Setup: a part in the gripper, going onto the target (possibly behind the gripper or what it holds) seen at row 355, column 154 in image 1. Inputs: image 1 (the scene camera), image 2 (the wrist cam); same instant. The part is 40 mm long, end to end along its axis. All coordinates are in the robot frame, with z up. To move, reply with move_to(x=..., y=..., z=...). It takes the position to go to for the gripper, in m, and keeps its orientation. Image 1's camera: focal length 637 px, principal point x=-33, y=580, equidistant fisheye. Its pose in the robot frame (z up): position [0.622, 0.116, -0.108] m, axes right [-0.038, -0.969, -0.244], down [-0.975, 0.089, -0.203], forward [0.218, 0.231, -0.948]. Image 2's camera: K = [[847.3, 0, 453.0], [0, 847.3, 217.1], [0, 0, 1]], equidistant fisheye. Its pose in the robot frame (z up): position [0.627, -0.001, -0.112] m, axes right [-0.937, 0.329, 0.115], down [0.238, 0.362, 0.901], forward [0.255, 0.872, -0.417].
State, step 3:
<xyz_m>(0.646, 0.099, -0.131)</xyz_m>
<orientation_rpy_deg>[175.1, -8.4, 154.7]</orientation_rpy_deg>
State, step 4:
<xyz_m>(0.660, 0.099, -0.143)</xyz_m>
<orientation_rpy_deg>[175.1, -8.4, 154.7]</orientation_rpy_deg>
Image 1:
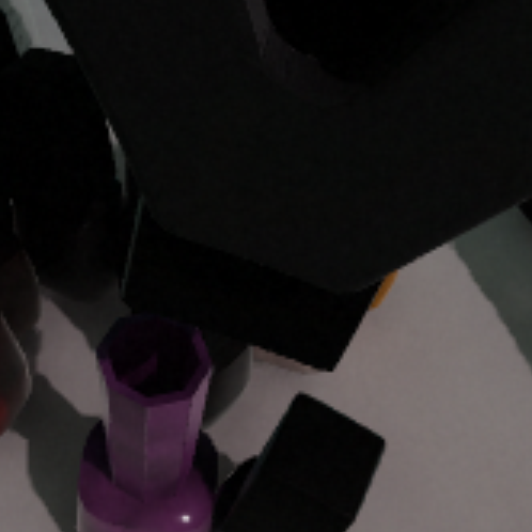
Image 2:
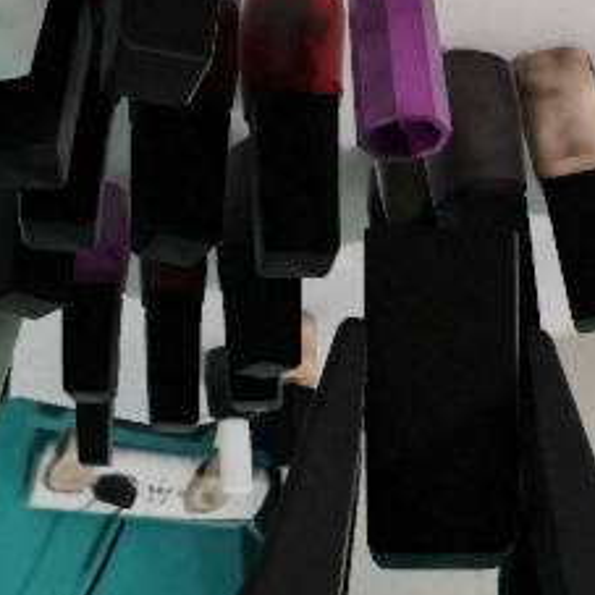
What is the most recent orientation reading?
[175.1, -8.4, 154.7]
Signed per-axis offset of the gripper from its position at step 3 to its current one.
(0.014, 0.000, -0.012)
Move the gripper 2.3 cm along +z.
move_to(x=0.660, y=0.099, z=-0.120)
